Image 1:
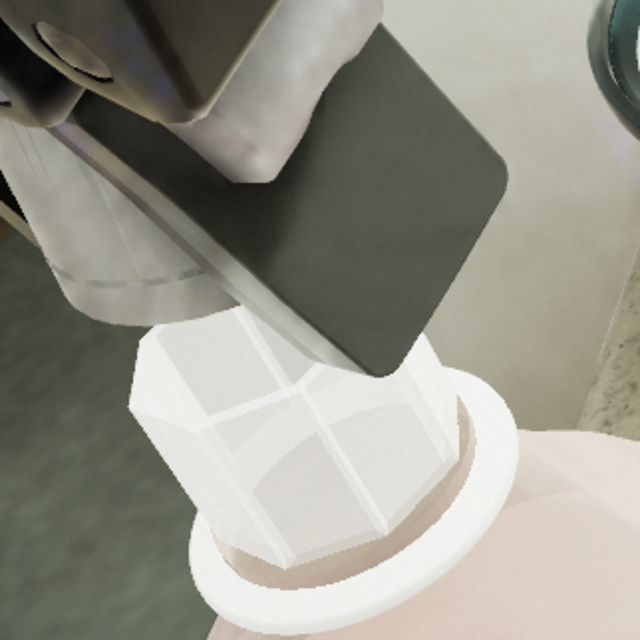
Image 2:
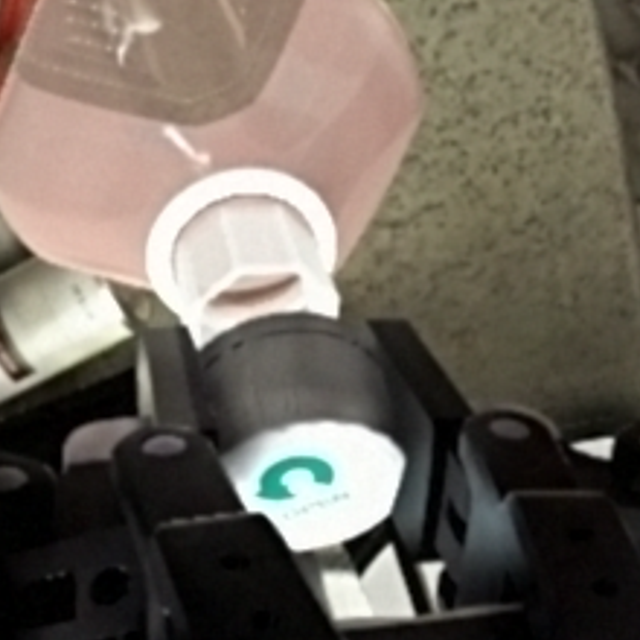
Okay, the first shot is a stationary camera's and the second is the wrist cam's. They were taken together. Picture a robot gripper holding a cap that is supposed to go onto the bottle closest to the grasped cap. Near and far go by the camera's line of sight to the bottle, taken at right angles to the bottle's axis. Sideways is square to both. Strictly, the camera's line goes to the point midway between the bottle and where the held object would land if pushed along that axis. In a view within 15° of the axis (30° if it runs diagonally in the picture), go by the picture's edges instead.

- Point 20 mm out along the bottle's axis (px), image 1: [143, 148]
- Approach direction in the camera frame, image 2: [-0.06, -0.57, 0.82]
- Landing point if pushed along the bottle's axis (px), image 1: [278, 289]
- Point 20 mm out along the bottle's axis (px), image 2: [289, 413]
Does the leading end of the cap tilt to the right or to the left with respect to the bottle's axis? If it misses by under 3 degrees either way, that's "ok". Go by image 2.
Right
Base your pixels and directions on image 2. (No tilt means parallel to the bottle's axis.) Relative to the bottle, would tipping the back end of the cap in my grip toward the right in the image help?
Yes
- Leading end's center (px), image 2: [281, 386]
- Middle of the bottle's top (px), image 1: [254, 326]
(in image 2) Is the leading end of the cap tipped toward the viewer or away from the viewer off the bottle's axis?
Toward
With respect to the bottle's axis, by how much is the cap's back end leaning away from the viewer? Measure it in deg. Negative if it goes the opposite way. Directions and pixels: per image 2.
4
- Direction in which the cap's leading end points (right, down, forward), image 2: [-0.01, -0.65, 0.76]
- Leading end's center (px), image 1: [232, 213]
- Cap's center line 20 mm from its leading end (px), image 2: [300, 488]
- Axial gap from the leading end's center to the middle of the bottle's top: 8.9 mm
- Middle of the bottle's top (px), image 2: [263, 328]
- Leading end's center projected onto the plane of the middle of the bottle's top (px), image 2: [270, 349]
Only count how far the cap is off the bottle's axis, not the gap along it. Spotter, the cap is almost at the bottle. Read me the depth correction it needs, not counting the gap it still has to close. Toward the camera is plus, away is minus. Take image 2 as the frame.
+4.7 mm
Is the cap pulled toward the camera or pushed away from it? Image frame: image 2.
pushed
